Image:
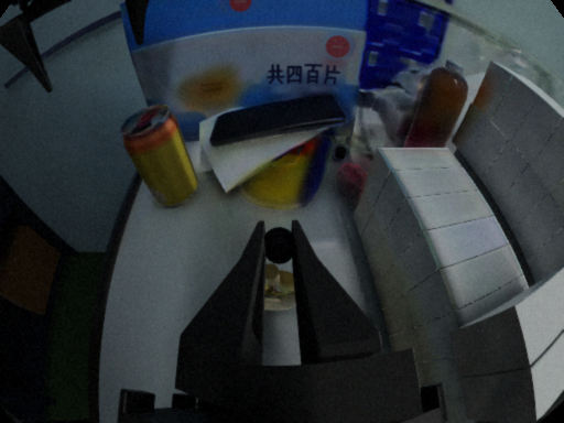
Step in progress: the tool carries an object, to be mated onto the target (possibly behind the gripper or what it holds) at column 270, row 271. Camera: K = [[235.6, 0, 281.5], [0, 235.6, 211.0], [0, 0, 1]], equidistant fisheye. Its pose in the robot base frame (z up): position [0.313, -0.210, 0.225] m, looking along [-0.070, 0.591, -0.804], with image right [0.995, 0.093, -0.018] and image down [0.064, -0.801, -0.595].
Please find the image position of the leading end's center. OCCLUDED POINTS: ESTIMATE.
(279, 253)
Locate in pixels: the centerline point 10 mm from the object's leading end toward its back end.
(279, 241)
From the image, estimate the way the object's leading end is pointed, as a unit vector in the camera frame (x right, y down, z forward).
[0.01, 0.75, 0.66]
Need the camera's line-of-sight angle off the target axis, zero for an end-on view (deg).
22°
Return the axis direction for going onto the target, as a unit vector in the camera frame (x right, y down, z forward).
[0.02, 0.59, 0.80]
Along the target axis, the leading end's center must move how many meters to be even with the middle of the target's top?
0.030 m
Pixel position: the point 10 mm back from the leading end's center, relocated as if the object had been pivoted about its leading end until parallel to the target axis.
(278, 244)
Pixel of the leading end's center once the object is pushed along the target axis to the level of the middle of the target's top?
(280, 273)
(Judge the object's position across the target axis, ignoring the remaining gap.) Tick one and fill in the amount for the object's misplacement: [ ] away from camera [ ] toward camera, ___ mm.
Toward camera, 3 mm
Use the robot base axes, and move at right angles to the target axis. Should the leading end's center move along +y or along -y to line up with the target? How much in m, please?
+y, 0.001 m
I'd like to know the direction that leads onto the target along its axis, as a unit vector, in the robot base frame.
[0.00, 0.00, -1.00]
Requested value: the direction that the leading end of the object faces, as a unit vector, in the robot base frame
[0.01, -0.21, -0.98]
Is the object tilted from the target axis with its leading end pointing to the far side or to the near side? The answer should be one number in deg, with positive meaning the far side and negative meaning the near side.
-12
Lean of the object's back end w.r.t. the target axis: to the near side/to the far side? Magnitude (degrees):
far side, 12°
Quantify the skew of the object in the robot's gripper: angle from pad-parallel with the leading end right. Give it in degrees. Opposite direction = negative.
0
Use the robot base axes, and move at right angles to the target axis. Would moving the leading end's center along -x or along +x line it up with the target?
-x
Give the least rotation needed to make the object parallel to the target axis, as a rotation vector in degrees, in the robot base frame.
[12, 1, 0]
